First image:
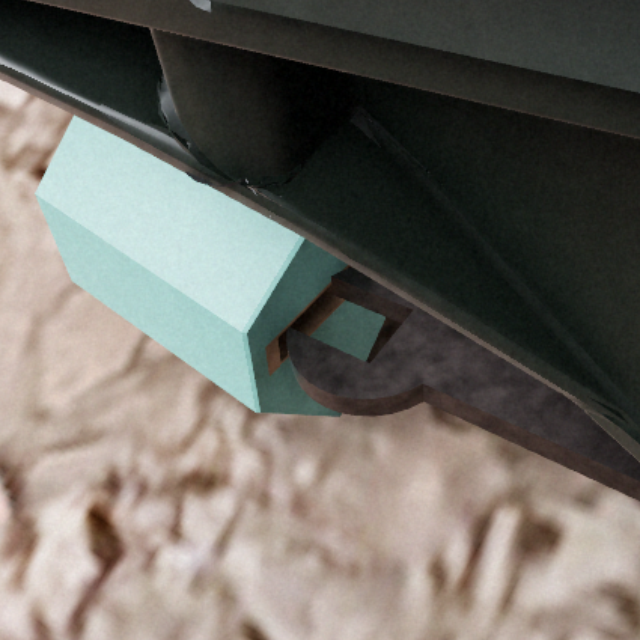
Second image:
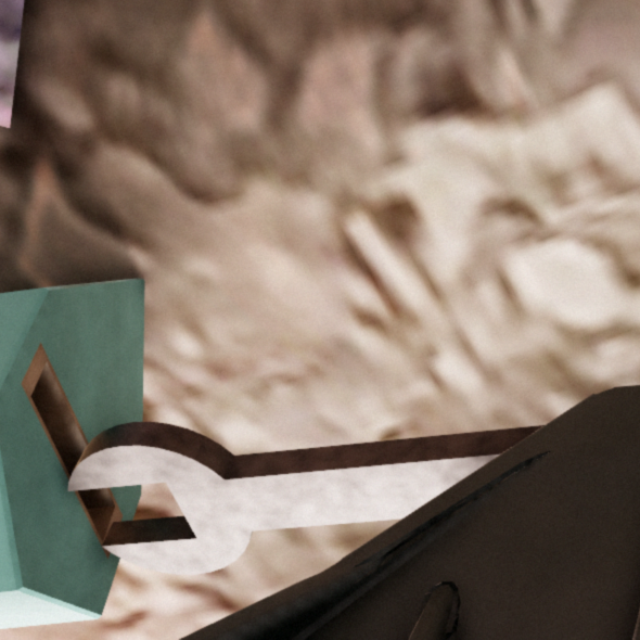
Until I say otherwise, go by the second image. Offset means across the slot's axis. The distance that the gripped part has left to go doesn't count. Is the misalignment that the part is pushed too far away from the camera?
Yes
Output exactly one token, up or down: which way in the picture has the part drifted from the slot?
down
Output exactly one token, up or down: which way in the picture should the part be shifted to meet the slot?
up
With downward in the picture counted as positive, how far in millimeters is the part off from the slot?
+6.7 mm
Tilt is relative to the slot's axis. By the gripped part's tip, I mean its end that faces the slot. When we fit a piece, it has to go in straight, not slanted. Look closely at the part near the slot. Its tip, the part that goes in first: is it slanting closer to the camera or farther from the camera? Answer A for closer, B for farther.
B
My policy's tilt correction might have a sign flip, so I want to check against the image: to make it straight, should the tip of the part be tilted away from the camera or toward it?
The tip should be tilted toward the camera.
